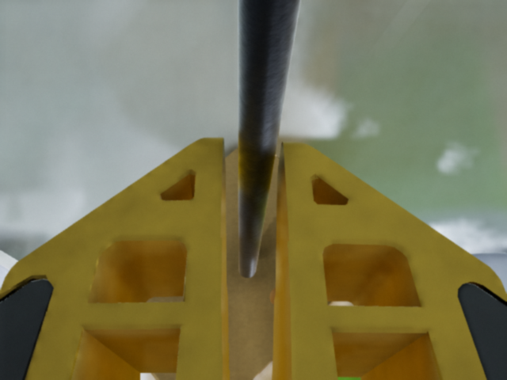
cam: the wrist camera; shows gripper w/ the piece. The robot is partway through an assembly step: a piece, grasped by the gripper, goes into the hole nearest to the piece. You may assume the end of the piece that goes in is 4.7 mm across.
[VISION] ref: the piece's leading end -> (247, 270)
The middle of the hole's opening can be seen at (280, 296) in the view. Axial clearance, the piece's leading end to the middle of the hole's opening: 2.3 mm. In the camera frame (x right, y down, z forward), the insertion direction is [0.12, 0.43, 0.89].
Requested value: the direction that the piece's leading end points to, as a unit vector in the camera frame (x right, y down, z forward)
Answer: [-0.03, 0.41, 0.91]
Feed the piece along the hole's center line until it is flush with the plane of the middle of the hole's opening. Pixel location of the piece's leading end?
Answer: (248, 273)
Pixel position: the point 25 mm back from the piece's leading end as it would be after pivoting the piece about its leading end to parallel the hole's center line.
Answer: (232, 234)
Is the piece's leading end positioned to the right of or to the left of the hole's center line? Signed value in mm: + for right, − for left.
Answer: -6
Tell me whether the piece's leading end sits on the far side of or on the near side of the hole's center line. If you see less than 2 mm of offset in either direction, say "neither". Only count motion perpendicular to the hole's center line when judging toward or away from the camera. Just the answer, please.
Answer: far side
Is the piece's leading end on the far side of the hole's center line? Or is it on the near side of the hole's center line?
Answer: far side
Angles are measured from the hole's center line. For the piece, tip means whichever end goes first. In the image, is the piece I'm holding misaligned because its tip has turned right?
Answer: No
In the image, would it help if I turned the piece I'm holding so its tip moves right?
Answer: Yes
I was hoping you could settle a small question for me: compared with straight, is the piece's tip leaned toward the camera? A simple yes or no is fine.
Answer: No
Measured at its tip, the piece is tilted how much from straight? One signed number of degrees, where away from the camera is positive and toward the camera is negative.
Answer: +4°
